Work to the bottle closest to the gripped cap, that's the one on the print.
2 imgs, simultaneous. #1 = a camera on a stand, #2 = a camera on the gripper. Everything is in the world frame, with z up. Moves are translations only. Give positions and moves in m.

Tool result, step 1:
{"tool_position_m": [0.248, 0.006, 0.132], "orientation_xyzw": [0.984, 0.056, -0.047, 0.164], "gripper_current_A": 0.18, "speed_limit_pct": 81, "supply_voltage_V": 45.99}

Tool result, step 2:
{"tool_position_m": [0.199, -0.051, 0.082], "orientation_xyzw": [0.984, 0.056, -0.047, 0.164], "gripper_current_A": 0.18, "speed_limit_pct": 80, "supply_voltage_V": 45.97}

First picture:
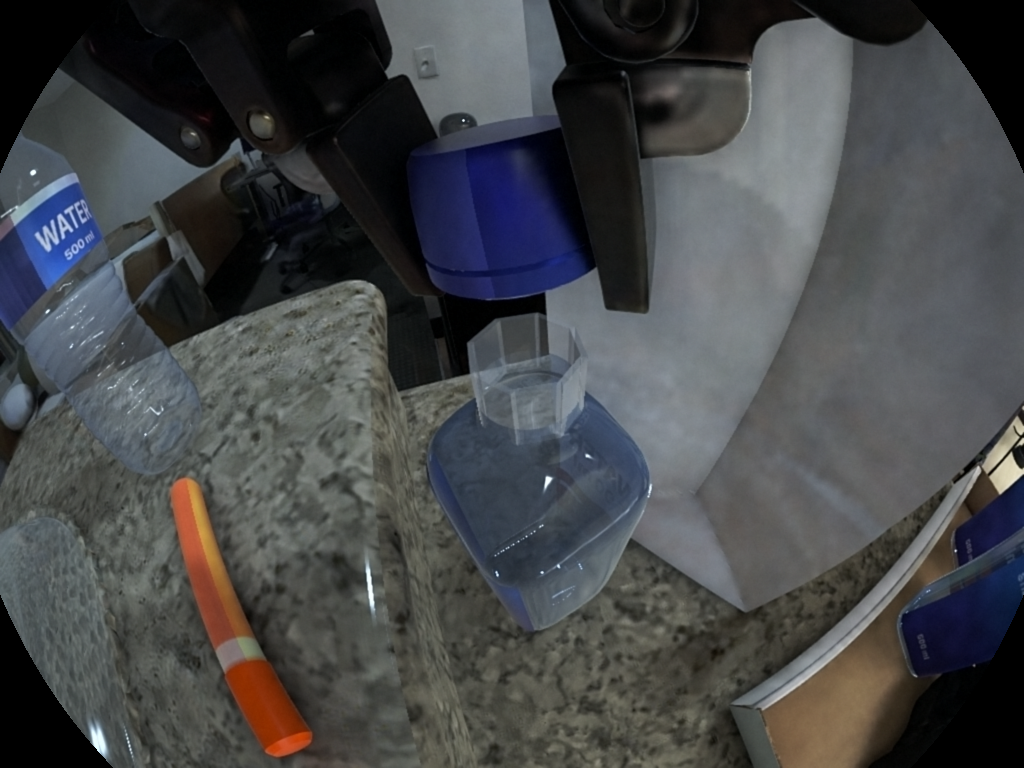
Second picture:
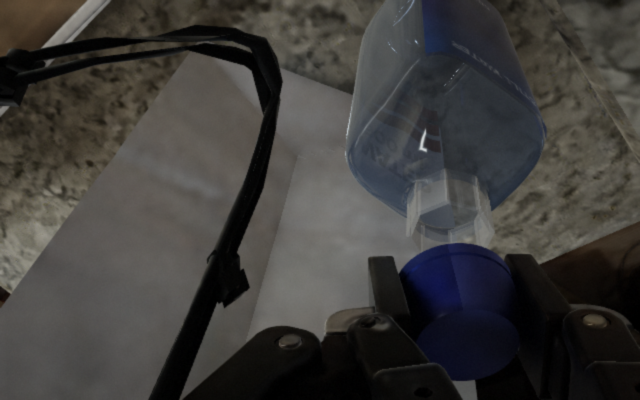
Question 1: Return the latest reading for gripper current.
0.18 A
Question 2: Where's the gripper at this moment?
[0.199, -0.051, 0.082]
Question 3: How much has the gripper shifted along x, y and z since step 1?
[-0.049, -0.057, -0.050]
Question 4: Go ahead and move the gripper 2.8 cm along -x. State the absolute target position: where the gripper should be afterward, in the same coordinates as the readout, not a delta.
[0.171, -0.051, 0.082]
